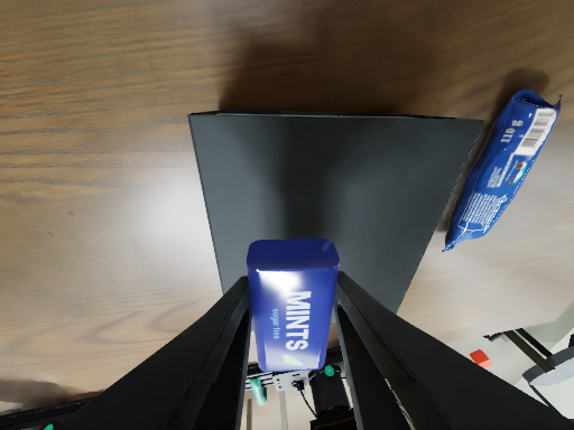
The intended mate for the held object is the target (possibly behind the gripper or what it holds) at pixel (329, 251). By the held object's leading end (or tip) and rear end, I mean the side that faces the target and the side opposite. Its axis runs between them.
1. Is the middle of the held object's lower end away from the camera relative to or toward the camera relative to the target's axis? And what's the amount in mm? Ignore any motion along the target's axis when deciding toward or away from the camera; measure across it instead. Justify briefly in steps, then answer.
Leading end at [290, 293], target at [329, 251]
Gap along the axis ≈ 47.3 mm
Pushed straight on, it lands at [282, 243]
Its miss has a component of 21.7 px toward the camera
Scale that way ≈ 0.95 px/mm
Offset = 21.7 / 0.95 = 22.8 mm
Final answer: 22.8 mm toward
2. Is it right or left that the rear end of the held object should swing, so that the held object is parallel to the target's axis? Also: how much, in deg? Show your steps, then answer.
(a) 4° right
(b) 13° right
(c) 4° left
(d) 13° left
Leading end at [290, 293]
20 mm back along its center line: [292, 326]
If it were straight, that would be at [296, 327]
The difference has a component of 2.7 px left
At about 2.02 px/mm, that's 2.7 / 2.02 = 1.3 mm
Its rear end leans asin(1.3 / 20) = 4° that way, so its leading end points right
Final answer: a
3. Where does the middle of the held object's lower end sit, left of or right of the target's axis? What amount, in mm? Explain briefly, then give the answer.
Leading end at [290, 293], target at [329, 251]
Gap along the axis ≈ 47.3 mm
Pushed straight on, it lands at [282, 243]
Its miss has a component of 42.5 px left
Scale that way ≈ 1.24 px/mm
Offset = 42.5 / 1.24 = 34.3 mm
Final answer: 34.3 mm left
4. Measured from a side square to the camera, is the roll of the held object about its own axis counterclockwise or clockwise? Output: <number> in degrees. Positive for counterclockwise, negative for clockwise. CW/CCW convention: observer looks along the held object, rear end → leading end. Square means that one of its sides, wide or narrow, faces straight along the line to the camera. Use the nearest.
-3
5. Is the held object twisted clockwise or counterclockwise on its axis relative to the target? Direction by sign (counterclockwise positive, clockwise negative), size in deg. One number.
1
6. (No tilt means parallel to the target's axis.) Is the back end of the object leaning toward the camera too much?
Yes
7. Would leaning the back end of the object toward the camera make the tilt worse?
Yes
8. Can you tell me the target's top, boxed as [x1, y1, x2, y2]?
[185, 113, 488, 334]
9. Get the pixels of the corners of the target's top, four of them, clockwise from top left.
[185, 113], [488, 119], [396, 315], [229, 334]
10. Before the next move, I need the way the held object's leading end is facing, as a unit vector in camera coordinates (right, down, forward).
[-0.04, -0.45, 0.89]
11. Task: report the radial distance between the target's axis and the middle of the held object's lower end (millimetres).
41.2
